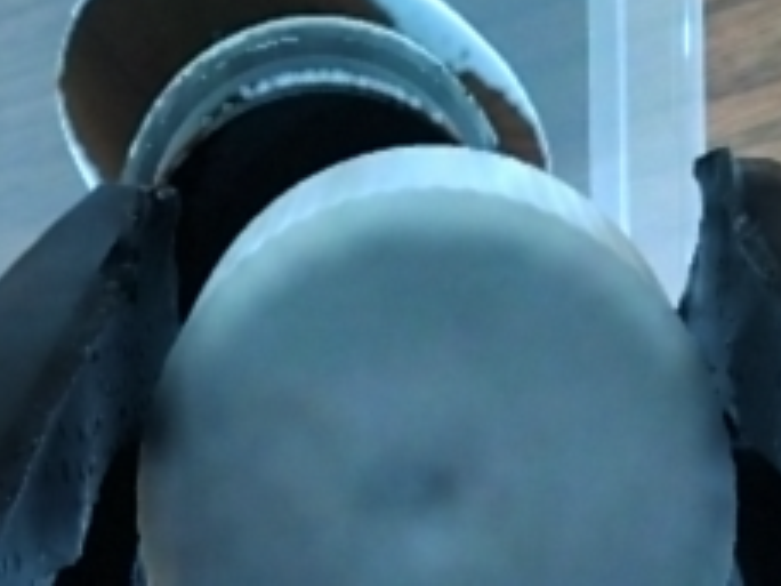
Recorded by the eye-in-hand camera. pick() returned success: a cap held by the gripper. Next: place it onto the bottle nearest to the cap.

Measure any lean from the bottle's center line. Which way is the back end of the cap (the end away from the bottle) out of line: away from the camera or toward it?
Toward it
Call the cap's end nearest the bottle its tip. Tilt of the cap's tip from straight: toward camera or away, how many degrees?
Away, 4.7°
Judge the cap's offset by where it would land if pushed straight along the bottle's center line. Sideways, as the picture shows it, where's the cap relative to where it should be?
Too far right
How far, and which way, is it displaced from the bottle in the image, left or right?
5.3 mm right
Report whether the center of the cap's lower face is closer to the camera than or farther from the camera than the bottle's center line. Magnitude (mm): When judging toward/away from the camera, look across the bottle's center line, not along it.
farther, 5.7 mm
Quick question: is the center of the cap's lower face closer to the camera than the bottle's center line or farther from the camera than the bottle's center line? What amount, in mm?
farther, 5.7 mm
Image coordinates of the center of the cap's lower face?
(433, 410)
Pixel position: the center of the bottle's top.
(321, 275)
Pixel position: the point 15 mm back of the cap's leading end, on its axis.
(435, 501)
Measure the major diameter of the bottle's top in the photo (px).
389 px
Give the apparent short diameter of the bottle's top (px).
375 px
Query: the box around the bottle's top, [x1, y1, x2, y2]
[130, 83, 509, 468]
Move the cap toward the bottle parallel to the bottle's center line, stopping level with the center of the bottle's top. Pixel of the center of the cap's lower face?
(416, 345)
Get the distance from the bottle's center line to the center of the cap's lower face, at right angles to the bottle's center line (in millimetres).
7.8 mm
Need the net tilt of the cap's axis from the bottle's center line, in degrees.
6.4 degrees
